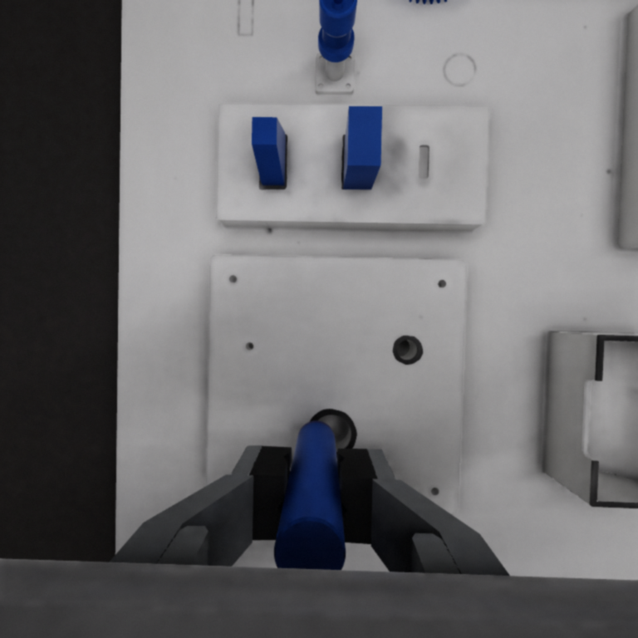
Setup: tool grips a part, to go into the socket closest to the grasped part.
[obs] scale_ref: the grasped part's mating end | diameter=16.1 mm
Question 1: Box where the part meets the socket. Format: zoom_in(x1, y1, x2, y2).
zoom_in(220, 380, 430, 590)
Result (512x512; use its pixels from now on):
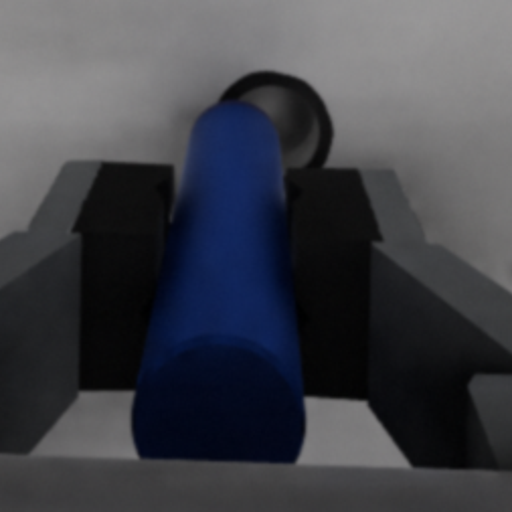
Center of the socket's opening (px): (271, 133)
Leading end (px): (234, 143)
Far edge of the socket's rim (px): (271, 180)
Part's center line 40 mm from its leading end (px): (224, 331)
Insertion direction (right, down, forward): [0.02, -0.01, 1.00]
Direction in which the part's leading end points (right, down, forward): [0.01, 0.00, 1.00]
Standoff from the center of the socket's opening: 2 mm
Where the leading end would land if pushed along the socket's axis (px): (234, 139)

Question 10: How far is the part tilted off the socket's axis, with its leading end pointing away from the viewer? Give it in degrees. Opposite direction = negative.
1

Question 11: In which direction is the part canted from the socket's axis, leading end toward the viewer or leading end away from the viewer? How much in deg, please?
Away, 1°

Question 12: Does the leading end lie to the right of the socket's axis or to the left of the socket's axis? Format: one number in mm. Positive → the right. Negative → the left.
-7

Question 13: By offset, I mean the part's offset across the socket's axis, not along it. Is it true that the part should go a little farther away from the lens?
No

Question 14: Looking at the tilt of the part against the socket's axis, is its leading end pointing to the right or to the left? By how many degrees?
0°
